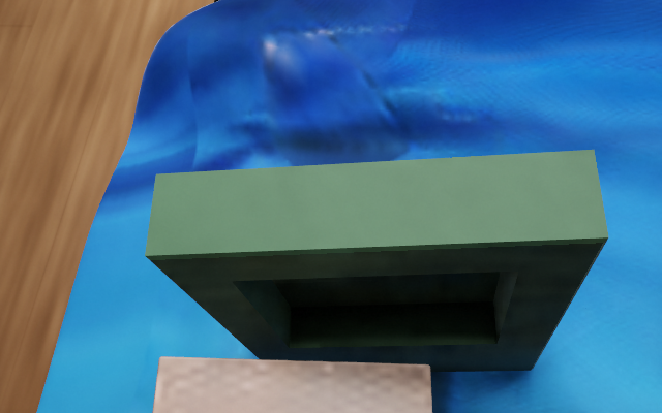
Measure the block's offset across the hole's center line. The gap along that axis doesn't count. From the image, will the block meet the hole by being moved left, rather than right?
No
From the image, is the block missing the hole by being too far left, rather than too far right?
Yes
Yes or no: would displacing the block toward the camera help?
Yes
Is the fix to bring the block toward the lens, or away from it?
Toward the lens, 12.7 mm.
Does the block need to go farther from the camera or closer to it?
Closer to the camera, by 12.7 mm.
